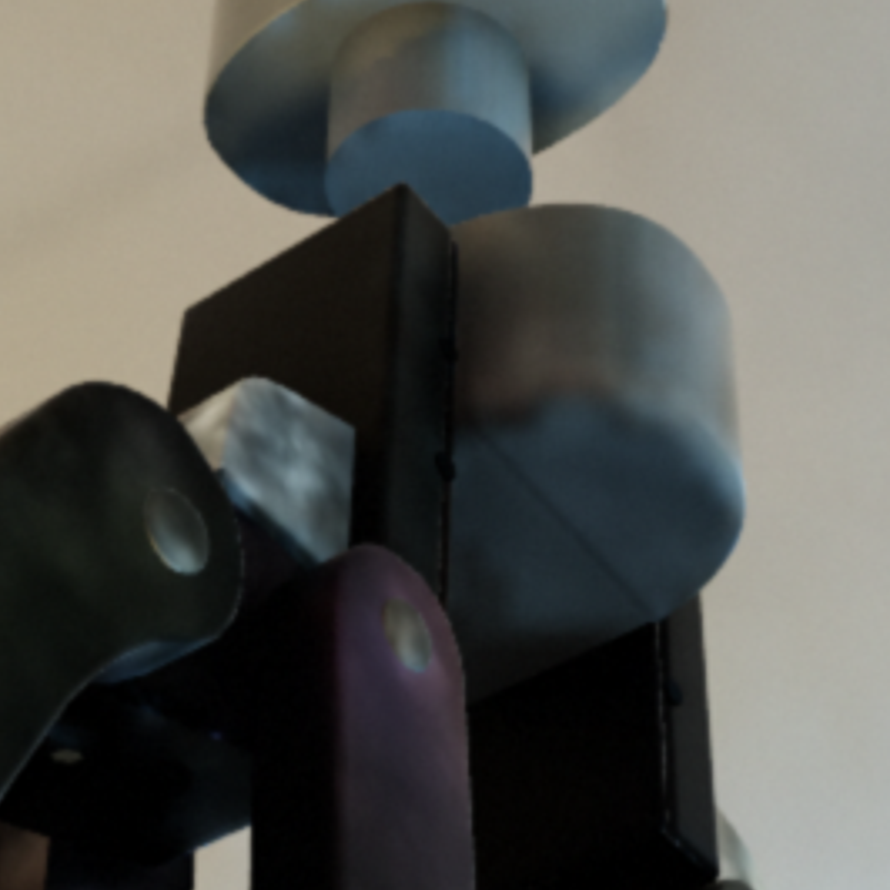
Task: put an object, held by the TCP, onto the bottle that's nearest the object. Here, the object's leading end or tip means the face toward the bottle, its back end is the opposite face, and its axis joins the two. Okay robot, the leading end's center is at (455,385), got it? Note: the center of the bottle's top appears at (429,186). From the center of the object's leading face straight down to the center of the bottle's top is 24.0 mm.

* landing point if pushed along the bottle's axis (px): (453,170)
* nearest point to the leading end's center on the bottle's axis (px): (428,401)
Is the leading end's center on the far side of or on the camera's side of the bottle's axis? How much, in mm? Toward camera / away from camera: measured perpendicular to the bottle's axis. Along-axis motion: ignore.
camera's side, 1.9 mm
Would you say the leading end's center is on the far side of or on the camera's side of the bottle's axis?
camera's side
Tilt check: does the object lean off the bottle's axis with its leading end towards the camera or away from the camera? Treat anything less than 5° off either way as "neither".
away
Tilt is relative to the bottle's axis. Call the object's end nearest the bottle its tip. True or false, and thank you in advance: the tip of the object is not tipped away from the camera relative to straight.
False
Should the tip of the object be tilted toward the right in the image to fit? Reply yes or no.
no
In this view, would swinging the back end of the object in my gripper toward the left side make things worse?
Yes
